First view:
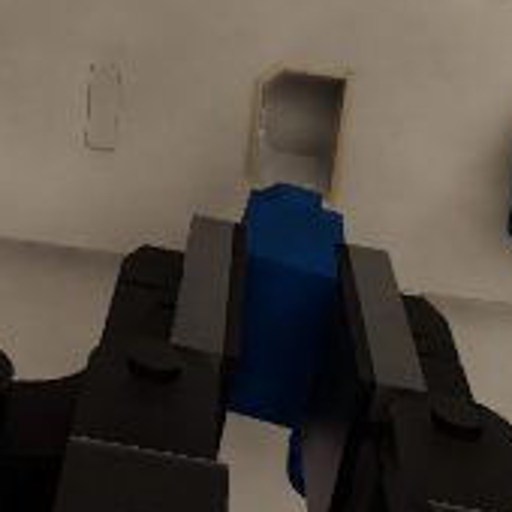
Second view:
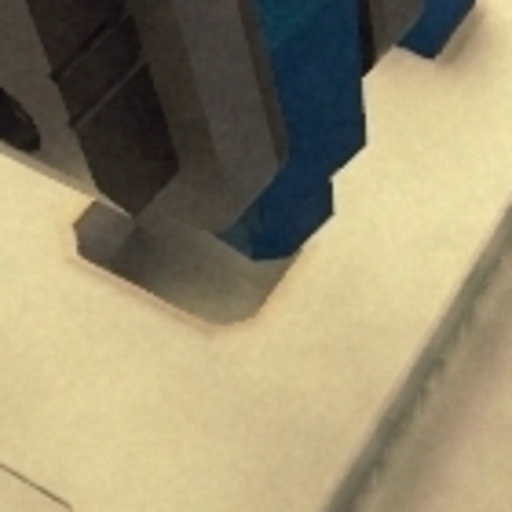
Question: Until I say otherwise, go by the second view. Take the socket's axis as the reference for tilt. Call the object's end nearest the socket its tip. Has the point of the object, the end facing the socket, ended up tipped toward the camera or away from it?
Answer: Toward the camera
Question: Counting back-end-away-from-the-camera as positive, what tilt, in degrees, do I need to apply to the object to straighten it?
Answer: -6 degrees
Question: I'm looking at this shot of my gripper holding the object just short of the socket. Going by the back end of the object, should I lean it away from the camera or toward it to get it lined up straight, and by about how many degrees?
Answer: Toward the camera, 6°
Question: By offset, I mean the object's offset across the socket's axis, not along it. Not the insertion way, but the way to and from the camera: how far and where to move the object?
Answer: 5.6 mm farther from the camera
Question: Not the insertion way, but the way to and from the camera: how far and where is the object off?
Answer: 5.6 mm too close to the camera
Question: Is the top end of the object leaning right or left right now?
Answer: Left
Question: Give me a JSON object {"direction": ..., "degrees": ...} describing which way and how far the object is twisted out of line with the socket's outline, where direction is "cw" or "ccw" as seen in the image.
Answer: {"direction": "cw", "degrees": 11}
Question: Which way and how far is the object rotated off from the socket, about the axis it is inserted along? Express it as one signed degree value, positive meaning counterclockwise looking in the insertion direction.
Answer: -11°
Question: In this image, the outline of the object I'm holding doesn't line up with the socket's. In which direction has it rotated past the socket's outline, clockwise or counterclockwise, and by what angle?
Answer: Clockwise, 11°.
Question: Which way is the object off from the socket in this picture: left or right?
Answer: right
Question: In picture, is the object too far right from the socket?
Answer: Yes
